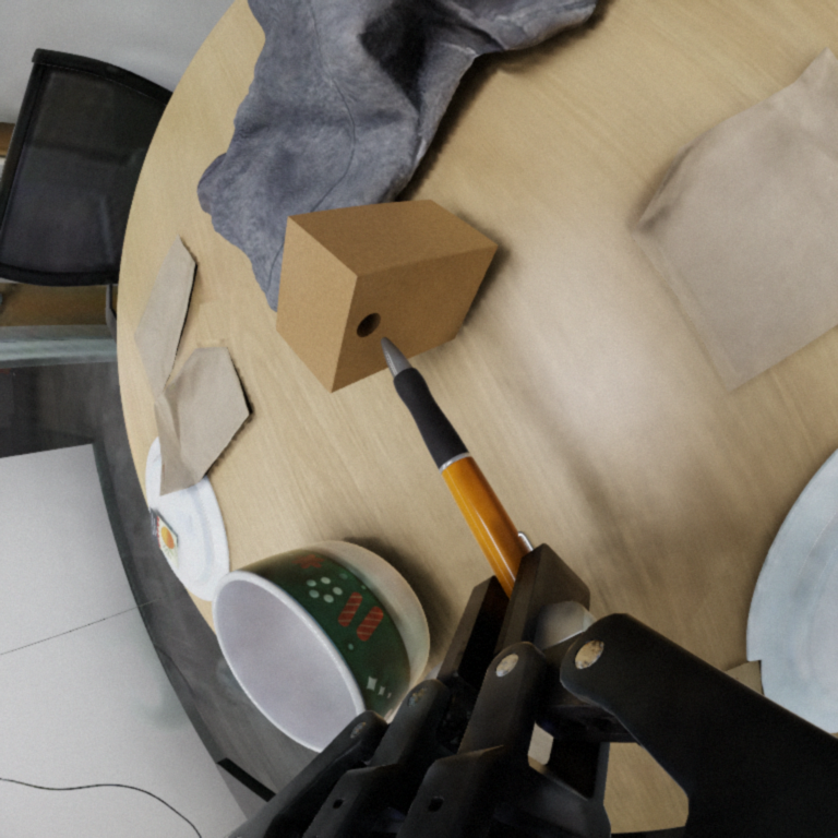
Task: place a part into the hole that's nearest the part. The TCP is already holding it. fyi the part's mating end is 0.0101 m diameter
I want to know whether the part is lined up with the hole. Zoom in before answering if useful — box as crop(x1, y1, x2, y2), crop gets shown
crop(310, 270, 480, 440)
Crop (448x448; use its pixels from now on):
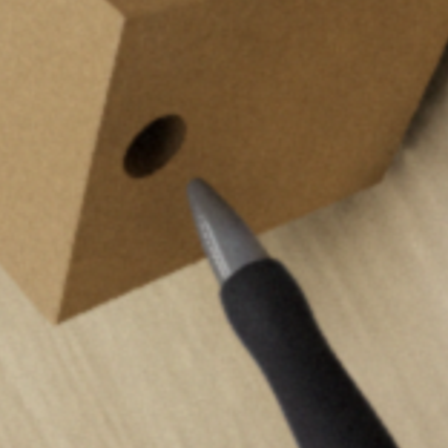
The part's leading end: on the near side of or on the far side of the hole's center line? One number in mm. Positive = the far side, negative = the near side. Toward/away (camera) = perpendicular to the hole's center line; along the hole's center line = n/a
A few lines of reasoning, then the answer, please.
Leading end at (194, 183), hole at (155, 146)
Gap along the axis ≈ 8.4 mm
Pushed straight in, it lands at (156, 146)
Its miss has a component of 0.9 px to the far side
Scale that way ≈ 3.78 px/mm
Offset = 0.9 / 3.78 = 0.2 mm
Final answer: 0.2
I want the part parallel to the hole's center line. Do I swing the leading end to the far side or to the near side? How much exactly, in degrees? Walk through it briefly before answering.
If it were straight, the part would be seen about 61° from end-on
It's seen about 55° from end-on
Its tail end leans 61 - 55 = 6° to the near side, so its leading end points to the far side
Final answer: near side, 6°
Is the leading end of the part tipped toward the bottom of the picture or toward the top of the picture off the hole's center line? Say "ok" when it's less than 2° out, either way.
up
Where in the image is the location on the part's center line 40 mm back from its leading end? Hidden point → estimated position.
(333, 423)
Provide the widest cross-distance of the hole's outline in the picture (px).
80 px
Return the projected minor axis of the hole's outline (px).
42 px
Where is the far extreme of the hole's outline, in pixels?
(169, 161)
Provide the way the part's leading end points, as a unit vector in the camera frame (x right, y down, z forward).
[-0.45, -0.80, 0.40]
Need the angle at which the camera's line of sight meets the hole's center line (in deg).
58°
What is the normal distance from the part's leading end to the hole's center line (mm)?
0.3 mm
